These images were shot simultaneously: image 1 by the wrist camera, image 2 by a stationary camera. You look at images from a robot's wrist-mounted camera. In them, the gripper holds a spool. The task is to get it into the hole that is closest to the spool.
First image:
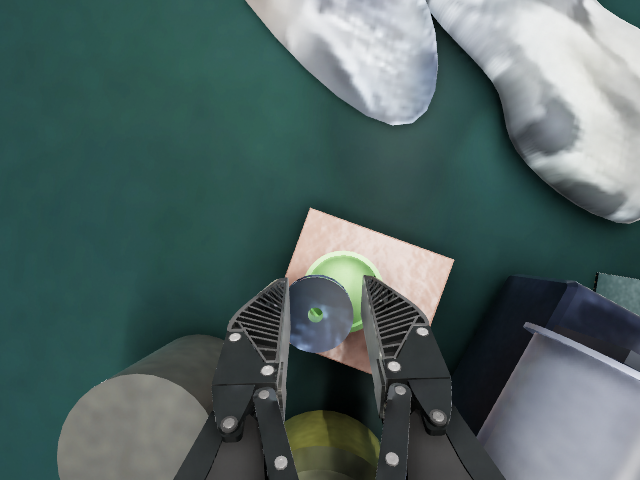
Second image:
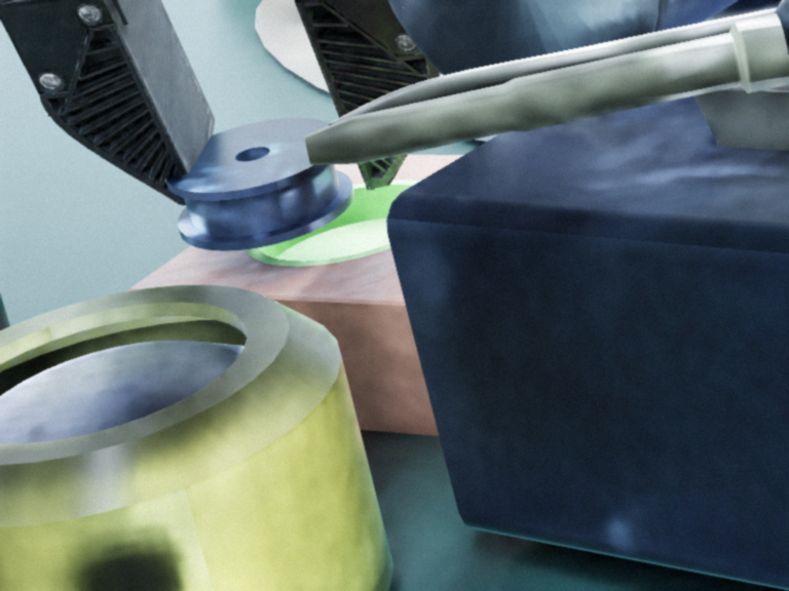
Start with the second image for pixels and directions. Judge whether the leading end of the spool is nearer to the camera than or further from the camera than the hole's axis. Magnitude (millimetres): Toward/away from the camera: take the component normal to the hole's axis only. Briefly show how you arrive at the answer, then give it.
Leading end at [266, 211], hole at [348, 221]
Gap along the axis ≈ 8.4 mm
Pushed straight in, it lands at [275, 245]
Its miss has a component of 5.2 px nearer to the camera
Scale that way ≈ 1.49 px/mm
Offset = 5.2 / 1.49 = 3.5 mm
Answer: Nearer, 3.5 mm
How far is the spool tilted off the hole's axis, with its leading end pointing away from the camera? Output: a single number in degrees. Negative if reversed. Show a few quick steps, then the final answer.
Leading end at [266, 211]
10 mm back along its center line: [256, 171]
If it were straight, that would be at [256, 170]
The difference has a component of 0.6 px nearer to the camera
At about 1.4 px/mm, that's 0.6 / 1.4 = 0.4 mm
Its back end leans asin(0.4 / 10) = 2° that way, so its leading end points further from the camera
Answer: 2
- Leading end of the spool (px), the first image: [316, 309]
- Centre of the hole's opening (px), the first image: [342, 291]
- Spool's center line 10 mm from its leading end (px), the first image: [315, 313]
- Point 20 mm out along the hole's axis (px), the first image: [343, 296]
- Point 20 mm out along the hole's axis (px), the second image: [329, 140]
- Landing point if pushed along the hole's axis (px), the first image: [316, 307]
